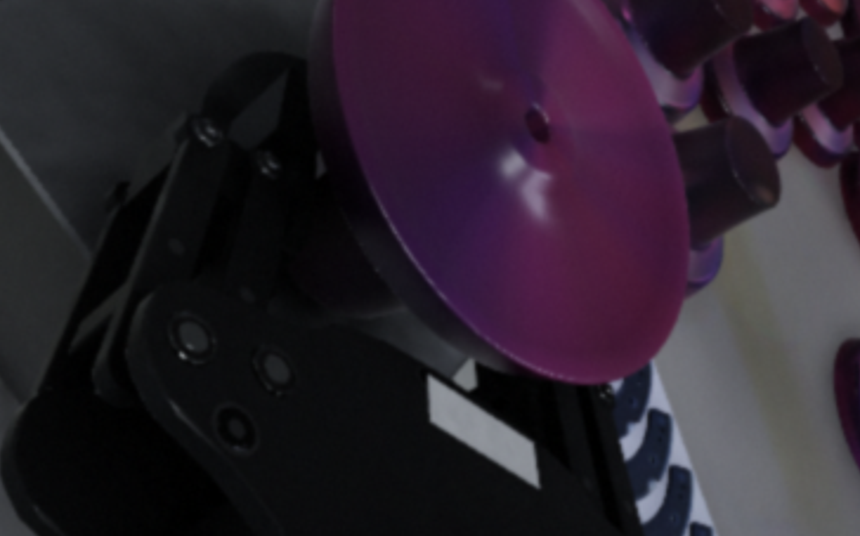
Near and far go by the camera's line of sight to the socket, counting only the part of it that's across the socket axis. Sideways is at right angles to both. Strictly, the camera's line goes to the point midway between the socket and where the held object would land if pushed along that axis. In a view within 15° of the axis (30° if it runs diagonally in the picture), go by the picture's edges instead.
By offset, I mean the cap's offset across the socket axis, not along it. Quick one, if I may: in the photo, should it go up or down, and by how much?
Up, 14.9 mm

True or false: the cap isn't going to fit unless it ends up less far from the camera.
False
